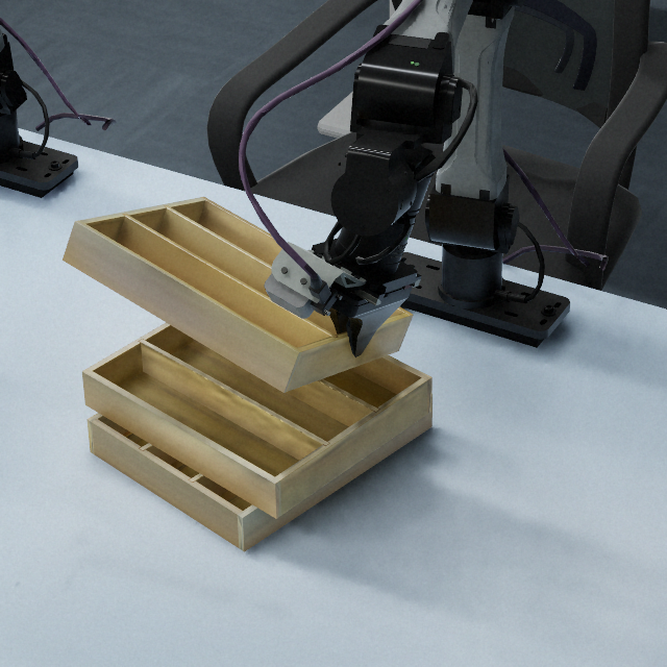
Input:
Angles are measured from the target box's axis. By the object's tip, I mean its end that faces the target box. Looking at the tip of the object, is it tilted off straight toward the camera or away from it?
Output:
Toward
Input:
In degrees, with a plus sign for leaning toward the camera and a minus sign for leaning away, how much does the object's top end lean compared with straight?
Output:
-11°
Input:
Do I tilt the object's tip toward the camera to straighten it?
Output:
No.
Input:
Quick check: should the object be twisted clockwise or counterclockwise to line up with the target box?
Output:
clockwise
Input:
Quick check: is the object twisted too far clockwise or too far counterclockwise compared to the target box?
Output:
counterclockwise
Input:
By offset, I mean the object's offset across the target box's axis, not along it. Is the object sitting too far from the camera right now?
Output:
Yes
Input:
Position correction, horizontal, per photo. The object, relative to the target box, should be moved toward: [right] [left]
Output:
Right
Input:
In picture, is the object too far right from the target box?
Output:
No
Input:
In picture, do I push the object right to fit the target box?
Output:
Yes
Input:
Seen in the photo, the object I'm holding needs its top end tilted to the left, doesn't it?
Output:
Yes
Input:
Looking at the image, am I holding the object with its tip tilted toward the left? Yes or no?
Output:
Yes
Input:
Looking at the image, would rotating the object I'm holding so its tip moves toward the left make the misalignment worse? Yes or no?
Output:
Yes
